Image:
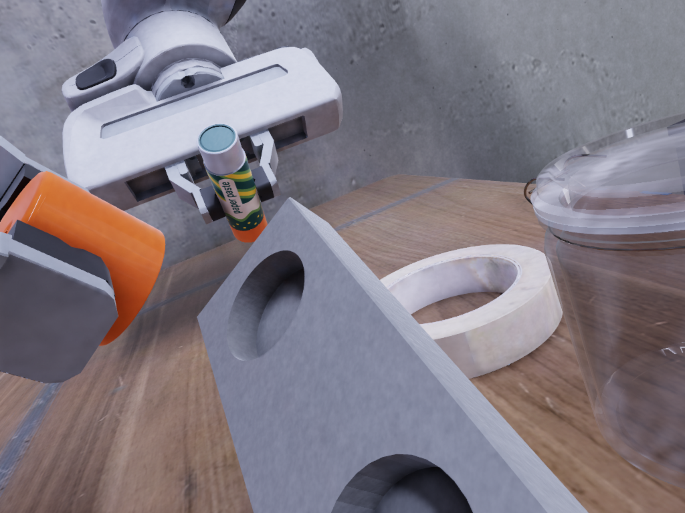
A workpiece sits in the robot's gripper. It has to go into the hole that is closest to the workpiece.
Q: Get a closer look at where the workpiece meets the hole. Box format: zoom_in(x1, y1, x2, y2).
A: zoom_in(0, 93, 420, 513)
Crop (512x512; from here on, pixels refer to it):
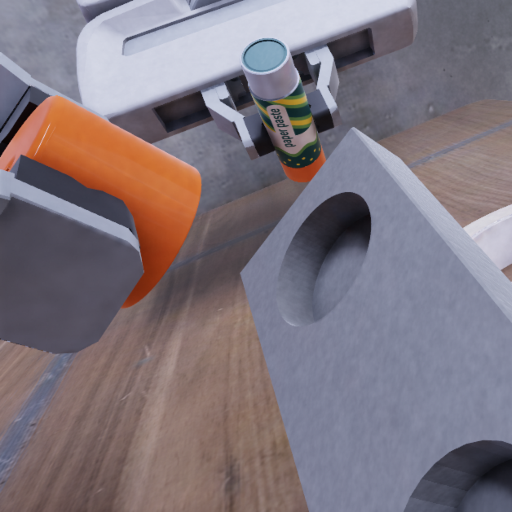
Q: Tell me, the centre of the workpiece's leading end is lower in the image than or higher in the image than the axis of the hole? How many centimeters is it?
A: Lower, 0.95 cm
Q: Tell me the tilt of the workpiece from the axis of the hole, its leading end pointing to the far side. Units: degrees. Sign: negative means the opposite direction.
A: +1
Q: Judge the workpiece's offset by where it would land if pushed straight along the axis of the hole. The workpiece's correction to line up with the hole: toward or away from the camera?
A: Away
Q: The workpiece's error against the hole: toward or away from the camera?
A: Toward
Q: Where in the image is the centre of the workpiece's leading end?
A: (155, 235)
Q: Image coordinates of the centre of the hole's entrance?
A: (321, 256)
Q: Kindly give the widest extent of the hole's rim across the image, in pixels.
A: 146 px
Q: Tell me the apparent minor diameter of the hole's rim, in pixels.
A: 74 px
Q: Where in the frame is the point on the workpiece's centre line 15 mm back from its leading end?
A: (68, 195)
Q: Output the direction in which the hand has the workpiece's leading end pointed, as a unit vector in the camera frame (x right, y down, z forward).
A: [0.67, 0.45, 0.60]
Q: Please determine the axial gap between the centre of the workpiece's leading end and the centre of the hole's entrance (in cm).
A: 3.45 cm
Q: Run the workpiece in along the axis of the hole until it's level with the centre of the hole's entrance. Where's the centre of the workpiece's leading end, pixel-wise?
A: (312, 303)
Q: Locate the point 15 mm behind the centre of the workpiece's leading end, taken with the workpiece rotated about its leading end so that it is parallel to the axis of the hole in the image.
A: (67, 196)
